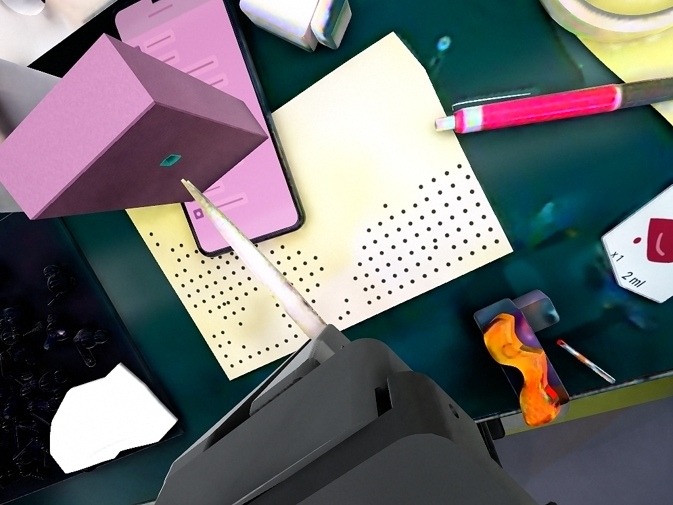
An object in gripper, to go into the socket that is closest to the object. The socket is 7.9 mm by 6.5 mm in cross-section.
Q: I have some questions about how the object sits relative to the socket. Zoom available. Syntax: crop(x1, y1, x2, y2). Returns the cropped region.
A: crop(120, 130, 260, 270)
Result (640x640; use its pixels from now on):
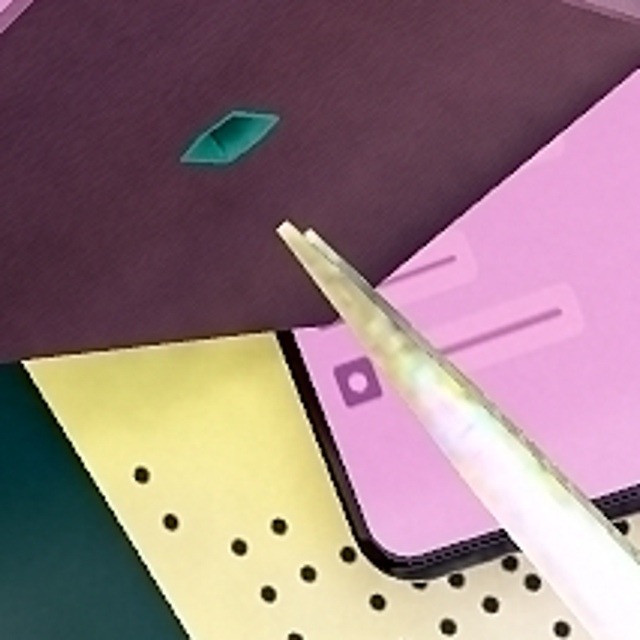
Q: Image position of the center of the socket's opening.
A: [230, 138]
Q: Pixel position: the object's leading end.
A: [294, 228]
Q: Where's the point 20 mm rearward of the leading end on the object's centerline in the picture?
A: [437, 391]
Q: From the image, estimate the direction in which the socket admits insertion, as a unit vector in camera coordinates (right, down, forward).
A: [-0.58, -0.81, -0.07]
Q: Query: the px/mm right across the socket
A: 10.6
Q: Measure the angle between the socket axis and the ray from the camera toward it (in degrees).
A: 69.4
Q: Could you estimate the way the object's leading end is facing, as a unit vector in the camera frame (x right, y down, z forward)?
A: [-0.65, -0.76, -0.06]
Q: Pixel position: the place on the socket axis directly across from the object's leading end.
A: [309, 244]
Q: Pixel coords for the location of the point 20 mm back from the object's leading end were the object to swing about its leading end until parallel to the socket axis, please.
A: [423, 403]
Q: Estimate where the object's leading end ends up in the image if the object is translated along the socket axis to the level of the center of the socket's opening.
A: [212, 118]
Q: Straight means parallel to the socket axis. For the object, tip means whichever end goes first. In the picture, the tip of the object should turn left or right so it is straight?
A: right
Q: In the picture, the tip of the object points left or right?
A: left
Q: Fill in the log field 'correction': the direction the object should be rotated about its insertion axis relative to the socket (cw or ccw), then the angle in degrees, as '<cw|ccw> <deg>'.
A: ccw 12.5
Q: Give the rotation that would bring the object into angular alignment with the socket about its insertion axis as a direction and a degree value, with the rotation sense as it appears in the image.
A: anticlockwise 12.5 deg
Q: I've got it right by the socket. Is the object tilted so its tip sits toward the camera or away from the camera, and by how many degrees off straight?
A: Tip away from the camera, 1.6°
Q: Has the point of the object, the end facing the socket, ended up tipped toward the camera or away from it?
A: Away from it
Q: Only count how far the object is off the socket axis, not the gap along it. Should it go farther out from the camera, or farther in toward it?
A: Farther out from the camera, 6.3 mm.
